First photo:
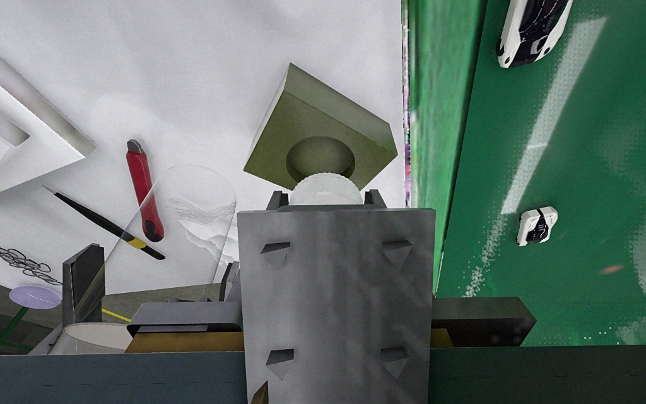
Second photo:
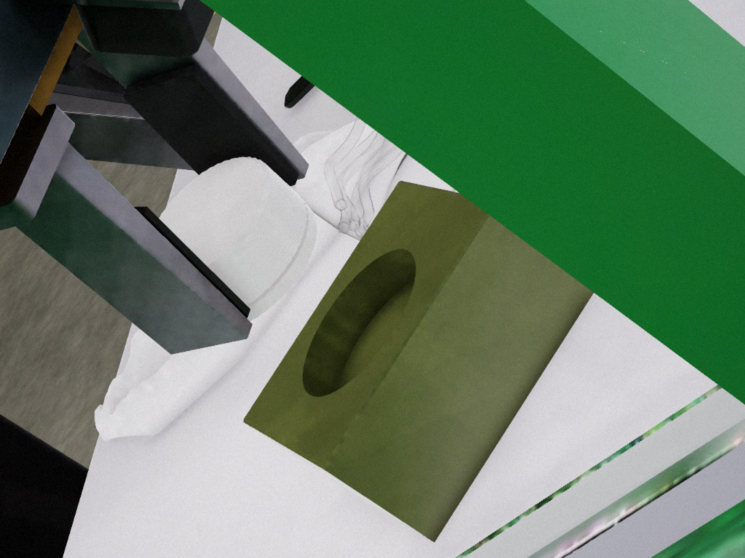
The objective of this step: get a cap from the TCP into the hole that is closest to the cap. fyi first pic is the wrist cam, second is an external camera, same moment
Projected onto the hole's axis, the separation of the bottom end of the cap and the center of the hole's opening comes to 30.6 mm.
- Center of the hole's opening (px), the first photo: [320, 165]
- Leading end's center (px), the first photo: [325, 204]
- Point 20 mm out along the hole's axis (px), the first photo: [319, 188]
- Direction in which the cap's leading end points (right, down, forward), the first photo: [-0.01, -0.57, 0.82]
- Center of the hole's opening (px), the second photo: [358, 322]
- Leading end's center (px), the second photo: [254, 265]
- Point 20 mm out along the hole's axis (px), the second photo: [294, 277]
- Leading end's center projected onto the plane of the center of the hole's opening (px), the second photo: [352, 334]
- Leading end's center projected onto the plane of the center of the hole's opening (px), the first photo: [326, 166]

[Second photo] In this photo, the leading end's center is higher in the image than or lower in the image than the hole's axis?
Lower

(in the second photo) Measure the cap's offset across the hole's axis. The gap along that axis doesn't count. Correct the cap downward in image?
No

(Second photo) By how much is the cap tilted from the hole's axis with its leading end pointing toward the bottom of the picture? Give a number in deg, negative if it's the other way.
7

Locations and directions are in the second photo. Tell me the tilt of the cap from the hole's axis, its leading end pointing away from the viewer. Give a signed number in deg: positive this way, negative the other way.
12

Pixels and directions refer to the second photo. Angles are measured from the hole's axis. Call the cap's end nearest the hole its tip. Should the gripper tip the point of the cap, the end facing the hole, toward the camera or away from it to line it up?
Toward the camera

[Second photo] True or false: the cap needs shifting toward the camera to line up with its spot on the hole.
False

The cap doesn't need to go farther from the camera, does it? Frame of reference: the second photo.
Yes, it does.

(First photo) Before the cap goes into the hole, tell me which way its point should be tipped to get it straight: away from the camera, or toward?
Toward

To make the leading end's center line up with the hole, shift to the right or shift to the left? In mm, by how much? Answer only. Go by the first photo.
3.4 mm left

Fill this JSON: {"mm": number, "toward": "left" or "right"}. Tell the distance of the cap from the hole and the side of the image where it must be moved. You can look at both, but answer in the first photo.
{"mm": 3.4, "toward": "left"}
